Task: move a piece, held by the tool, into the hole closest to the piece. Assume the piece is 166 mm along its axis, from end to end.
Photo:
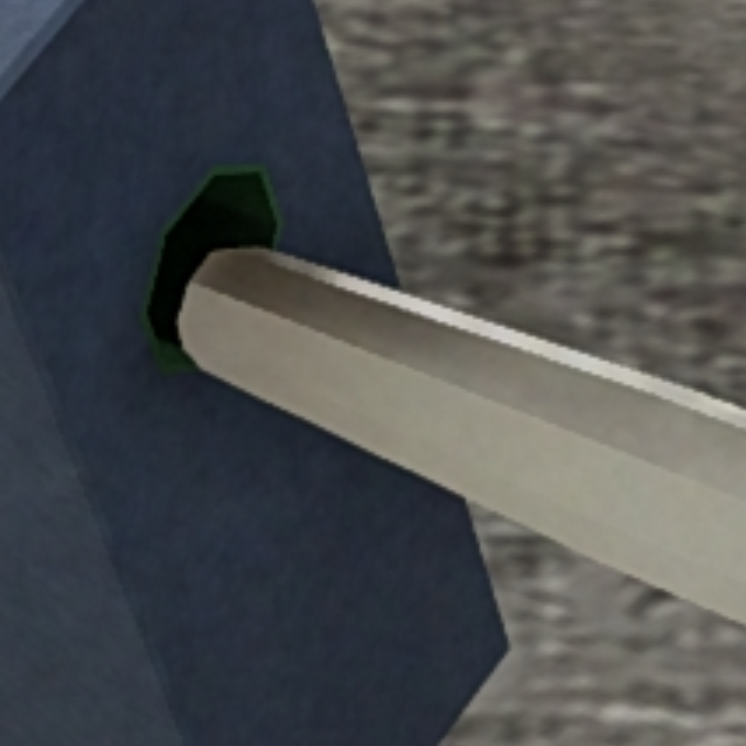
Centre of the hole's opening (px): [212, 268]
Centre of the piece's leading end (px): [206, 298]
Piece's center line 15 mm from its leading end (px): [443, 393]
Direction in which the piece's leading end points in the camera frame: [-0.81, -0.36, 0.47]

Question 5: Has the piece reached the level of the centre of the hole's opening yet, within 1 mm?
Yes
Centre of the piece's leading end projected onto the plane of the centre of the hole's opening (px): [195, 293]

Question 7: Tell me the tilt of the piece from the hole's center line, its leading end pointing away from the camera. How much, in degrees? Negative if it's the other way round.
-6

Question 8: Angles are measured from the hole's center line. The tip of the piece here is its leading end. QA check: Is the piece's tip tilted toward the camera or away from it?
The tip is tilted 6° toward the camera.

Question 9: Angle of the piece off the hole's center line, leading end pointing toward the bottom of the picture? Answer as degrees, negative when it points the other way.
0

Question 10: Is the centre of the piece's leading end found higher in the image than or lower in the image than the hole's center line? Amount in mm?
Lower, 2 mm

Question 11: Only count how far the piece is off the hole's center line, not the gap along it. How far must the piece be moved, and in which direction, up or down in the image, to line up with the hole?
2 mm up

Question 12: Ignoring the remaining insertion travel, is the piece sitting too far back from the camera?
No.

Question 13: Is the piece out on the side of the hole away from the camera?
No
